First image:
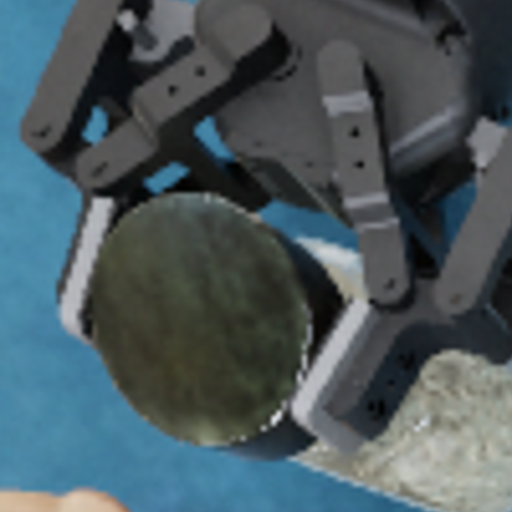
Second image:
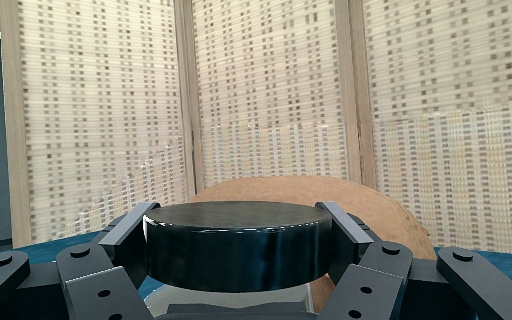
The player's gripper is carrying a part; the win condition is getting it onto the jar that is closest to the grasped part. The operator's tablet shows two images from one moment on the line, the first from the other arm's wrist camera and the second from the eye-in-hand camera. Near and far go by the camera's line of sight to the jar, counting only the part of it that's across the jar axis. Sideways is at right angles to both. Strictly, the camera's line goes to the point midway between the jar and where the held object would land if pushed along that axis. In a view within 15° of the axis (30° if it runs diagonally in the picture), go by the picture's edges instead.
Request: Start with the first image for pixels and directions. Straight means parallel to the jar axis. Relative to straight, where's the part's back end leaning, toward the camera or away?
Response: It's leaning away from the camera.
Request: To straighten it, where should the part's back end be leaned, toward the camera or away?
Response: It should be leaned toward the camera.
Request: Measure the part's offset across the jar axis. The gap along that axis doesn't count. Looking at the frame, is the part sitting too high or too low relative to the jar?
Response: Too low
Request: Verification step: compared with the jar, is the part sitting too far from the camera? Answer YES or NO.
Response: YES
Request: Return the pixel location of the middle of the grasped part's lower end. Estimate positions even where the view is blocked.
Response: [250, 344]
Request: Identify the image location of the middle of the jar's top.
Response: [290, 350]
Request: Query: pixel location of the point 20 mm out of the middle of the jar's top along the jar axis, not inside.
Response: [240, 328]
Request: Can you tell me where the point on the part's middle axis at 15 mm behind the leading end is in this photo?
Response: [205, 324]
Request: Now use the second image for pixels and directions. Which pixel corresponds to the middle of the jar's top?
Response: [227, 290]
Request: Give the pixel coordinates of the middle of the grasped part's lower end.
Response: [238, 260]
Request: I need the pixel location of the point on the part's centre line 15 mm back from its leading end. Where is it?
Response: [238, 217]
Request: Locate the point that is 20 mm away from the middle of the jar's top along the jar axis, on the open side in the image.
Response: [221, 232]
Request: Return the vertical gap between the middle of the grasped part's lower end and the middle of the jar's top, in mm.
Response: 9.3 mm
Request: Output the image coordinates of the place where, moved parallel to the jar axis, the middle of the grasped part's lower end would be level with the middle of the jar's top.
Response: [240, 286]
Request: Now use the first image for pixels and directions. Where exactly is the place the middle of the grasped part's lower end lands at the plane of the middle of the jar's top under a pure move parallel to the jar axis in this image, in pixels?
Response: [273, 353]
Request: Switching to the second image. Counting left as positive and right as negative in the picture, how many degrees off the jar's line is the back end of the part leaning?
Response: -5°
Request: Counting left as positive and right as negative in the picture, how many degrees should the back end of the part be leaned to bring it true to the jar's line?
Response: 5°
